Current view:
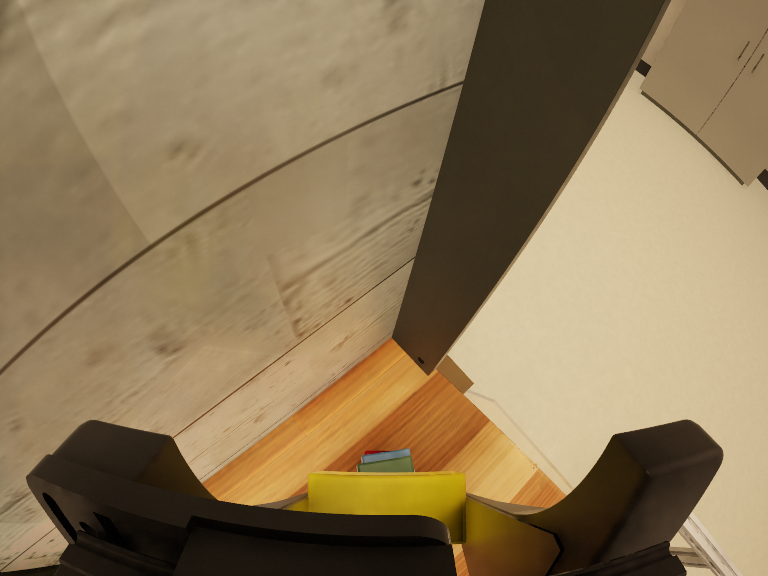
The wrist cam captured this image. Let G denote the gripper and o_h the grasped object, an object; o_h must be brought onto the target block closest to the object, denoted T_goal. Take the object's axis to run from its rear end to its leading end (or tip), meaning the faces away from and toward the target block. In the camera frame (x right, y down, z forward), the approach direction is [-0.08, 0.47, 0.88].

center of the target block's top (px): x=389, y=486
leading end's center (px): x=386, y=503
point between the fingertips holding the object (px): x=384, y=501
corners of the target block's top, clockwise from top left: x=357, y=464, x=411, y=455, x=421, y=507, x=366, y=517
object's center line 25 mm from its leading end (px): x=387, y=510
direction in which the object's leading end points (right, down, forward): [-0.01, 0.43, 0.90]
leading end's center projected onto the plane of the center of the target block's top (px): x=381, y=498
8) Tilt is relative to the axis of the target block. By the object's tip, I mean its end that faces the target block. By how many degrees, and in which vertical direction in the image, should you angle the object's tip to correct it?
2° down
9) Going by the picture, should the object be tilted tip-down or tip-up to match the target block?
tip-down
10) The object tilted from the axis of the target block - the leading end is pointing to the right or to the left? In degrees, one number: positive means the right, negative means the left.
4
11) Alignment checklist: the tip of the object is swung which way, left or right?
right
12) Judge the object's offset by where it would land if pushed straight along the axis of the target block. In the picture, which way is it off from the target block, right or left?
left
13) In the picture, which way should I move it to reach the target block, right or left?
right
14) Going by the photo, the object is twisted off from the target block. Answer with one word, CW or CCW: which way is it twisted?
CW
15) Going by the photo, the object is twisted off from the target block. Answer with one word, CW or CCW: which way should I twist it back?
CCW
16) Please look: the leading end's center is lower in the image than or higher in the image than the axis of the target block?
lower
